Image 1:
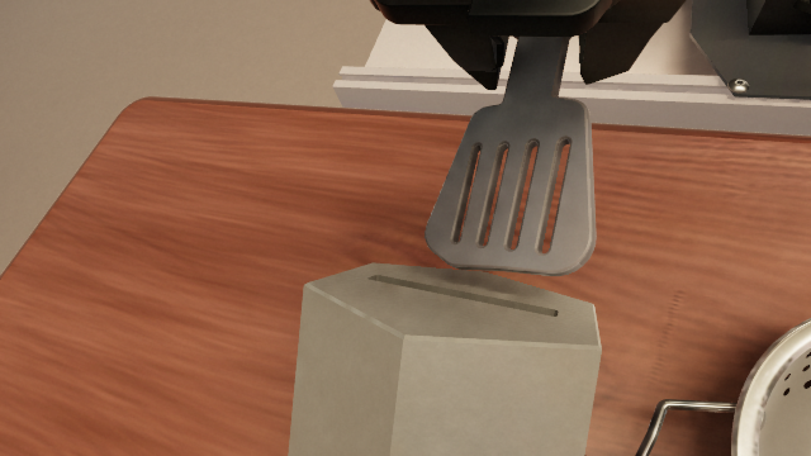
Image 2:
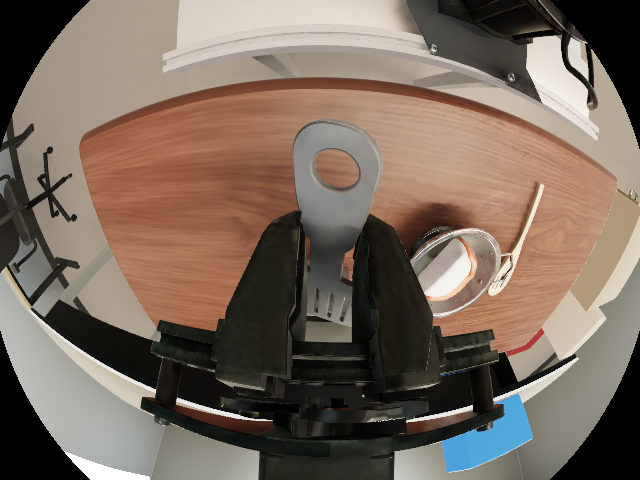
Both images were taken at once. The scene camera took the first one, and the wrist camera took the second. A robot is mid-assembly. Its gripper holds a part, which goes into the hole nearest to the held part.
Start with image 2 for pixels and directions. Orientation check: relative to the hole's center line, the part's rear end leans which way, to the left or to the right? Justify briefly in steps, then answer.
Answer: Leading end at [322, 316]
50 mm back along its center line: [327, 259]
If it were straight, that would be at [322, 302]
The difference has a component of 5.9 px to the right
At about 2.86 px/mm, that's 5.9 / 2.86 = 2.1 mm
Its rear end leans asin(2.1 / 50) = 2° that way, so its leading end points to the left
So: right
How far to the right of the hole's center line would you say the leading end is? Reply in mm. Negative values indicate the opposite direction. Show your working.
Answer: Leading end at [322, 316], hole at [310, 316]
Gap along the axis ≈ 5.9 mm
Pushed straight in, it lands at [322, 317]
Its miss has a component of 12.4 px to the right
Scale that way ≈ 1.75 px/mm
Offset = 12.4 / 1.75 = 7.1 mm
So: 7.1
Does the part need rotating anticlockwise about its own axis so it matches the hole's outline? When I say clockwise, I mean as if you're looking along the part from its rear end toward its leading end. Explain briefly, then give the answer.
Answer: Across its leading end, its midline runs from [300, 308] to [345, 324]
Matched to the hole, that would run from [298, 315] to [346, 317]
So it's rolled about 20° clockwise
So: yes
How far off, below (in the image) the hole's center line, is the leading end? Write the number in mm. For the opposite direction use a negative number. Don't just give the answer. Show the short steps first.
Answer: Leading end at [322, 316], hole at [310, 316]
Gap along the axis ≈ 5.9 mm
Pushed straight in, it lands at [322, 317]
Its miss has a component of 1.6 px toward the bottom of the picture
Scale that way ≈ 1.71 px/mm
Offset = 1.6 / 1.71 = 0.9 mm
So: 0.9
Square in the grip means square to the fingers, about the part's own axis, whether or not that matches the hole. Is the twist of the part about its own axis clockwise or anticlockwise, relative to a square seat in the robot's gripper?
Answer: clockwise
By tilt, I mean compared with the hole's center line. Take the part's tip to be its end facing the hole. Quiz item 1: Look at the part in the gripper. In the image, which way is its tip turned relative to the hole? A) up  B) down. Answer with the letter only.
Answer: B
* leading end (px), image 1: [492, 273]
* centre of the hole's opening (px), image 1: [457, 293]
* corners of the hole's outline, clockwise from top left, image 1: [365, 278], [376, 274], [558, 310], [557, 317]
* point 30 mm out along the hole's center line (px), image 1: [475, 157]
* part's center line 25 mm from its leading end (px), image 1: [516, 165]
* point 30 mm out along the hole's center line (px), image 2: [306, 309]
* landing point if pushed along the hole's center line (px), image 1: [489, 300]
